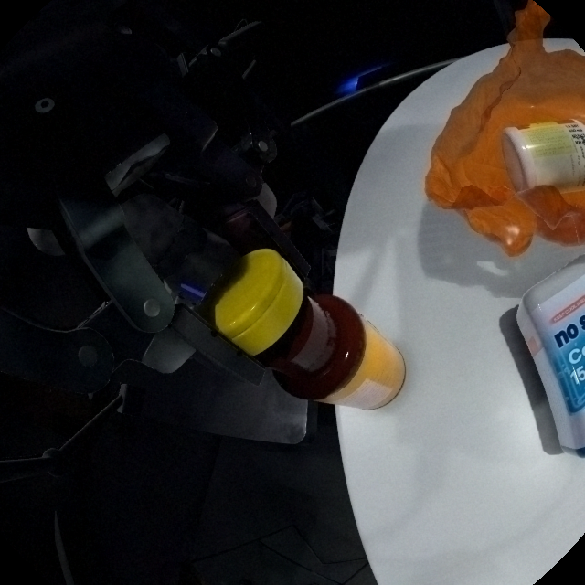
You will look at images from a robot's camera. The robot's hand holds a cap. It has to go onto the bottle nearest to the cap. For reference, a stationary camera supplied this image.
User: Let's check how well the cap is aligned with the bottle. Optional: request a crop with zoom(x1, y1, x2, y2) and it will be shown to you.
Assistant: zoom(210, 250, 360, 400)
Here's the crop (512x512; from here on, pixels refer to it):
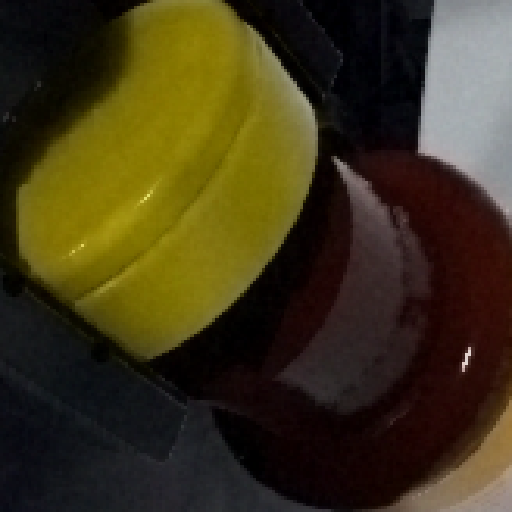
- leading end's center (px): (165, 211)
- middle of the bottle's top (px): (230, 259)
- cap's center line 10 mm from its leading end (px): (105, 155)
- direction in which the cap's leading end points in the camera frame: [0.56, 0.62, 0.55]
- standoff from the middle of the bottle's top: 8.0 mm
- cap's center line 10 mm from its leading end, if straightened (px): (99, 174)
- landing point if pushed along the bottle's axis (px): (212, 237)

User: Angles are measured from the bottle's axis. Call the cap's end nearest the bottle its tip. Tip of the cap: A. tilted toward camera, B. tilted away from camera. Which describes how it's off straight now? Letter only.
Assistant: A

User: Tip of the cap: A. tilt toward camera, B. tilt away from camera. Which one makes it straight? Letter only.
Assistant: B

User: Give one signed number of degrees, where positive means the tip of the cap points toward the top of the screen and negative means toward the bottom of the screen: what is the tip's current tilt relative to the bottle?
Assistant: -12

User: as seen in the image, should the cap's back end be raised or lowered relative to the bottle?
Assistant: it should be lowered.

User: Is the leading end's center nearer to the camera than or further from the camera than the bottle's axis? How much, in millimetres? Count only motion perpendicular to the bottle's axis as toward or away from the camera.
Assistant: further, 4.3 mm

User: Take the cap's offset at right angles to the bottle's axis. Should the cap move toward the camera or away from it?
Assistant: toward

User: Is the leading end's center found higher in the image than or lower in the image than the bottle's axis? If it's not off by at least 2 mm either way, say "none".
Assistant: none
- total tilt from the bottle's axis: 14°
